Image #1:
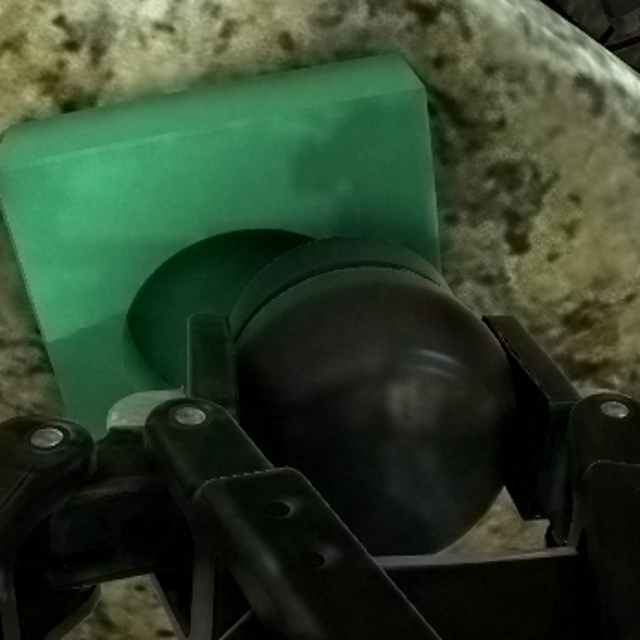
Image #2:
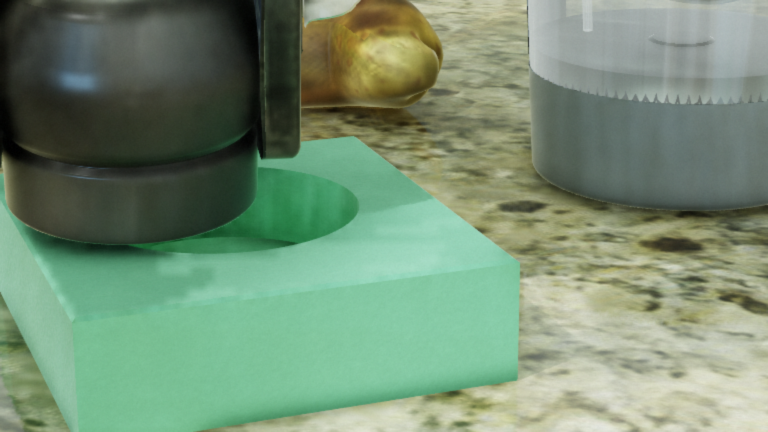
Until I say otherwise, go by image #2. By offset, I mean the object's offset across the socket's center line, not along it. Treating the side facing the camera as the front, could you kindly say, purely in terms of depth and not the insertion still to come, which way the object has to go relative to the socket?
Toward the back
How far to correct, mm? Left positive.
-16.6 mm
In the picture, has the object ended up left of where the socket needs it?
Yes
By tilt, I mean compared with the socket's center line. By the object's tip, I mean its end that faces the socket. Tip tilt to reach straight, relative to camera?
5° toward the camera.
